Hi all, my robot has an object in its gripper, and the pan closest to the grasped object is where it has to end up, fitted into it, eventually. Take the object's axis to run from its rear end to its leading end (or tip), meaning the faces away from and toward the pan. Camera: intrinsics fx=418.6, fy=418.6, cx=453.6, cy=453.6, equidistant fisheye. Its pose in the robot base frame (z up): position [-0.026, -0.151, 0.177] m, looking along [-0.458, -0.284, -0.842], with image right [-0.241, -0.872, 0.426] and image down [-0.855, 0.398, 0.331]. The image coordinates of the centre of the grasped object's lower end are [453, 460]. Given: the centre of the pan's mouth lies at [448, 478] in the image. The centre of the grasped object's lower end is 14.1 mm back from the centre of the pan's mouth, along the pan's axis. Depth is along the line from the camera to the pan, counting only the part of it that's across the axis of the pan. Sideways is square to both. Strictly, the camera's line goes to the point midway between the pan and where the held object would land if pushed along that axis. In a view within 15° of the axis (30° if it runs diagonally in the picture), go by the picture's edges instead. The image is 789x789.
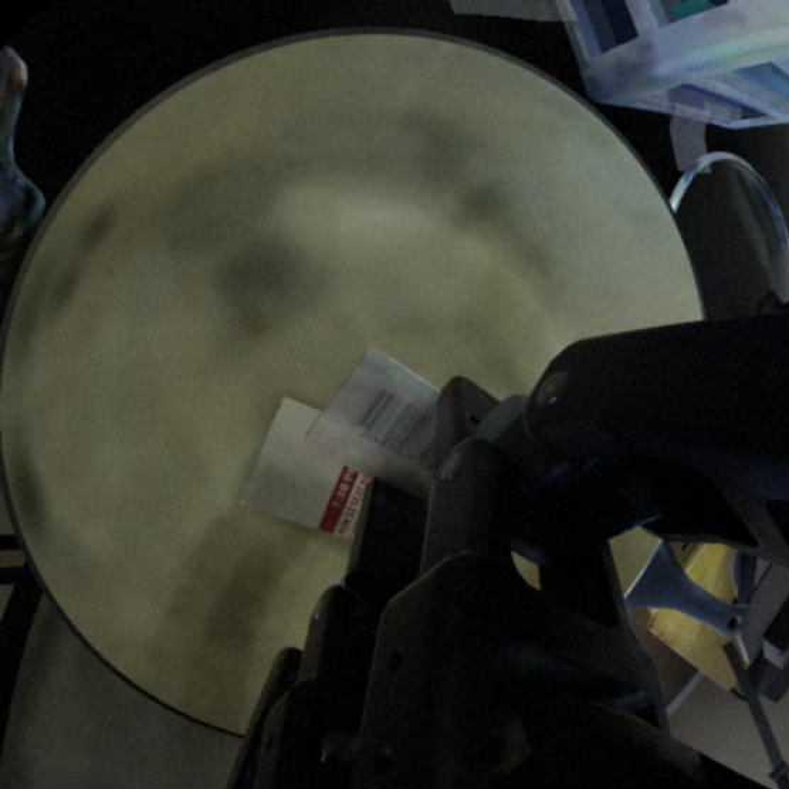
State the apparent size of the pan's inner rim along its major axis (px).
730 px
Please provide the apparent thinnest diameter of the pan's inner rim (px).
678 px
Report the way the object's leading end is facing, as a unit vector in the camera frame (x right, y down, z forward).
[-0.11, -0.59, 0.80]
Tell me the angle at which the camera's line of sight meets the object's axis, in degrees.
38.0°
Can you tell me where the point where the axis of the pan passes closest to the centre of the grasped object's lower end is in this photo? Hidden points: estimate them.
[470, 498]
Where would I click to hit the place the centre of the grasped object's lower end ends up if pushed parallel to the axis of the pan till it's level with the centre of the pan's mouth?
[432, 443]
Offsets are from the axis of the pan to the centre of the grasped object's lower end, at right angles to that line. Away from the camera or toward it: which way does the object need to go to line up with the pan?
away
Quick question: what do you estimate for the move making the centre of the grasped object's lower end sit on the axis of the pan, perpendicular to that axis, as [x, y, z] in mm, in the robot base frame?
[-13.1, -1.6, 0.0]
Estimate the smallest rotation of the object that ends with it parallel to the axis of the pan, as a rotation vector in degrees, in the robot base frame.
[22, 10, 0]
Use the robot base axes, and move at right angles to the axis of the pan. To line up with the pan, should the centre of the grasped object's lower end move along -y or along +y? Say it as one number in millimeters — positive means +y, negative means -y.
-1.6
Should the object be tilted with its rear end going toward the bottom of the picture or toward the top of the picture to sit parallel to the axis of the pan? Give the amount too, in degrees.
up, 23.9°
